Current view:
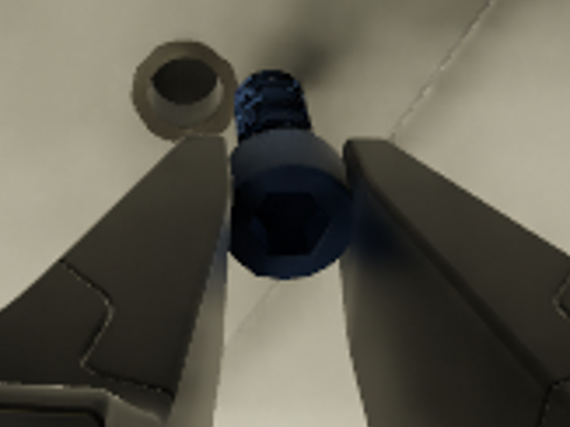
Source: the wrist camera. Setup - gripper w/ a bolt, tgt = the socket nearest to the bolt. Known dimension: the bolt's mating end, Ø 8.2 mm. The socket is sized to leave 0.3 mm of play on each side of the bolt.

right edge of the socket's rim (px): x=222, y=87
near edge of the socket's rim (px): x=179, y=57
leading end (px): x=268, y=99
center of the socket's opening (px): x=185, y=93
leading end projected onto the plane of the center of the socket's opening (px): x=266, y=90
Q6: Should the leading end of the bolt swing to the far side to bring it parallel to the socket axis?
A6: yes
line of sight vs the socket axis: 16.5°
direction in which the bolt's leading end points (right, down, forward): [-0.03, -0.28, 0.96]
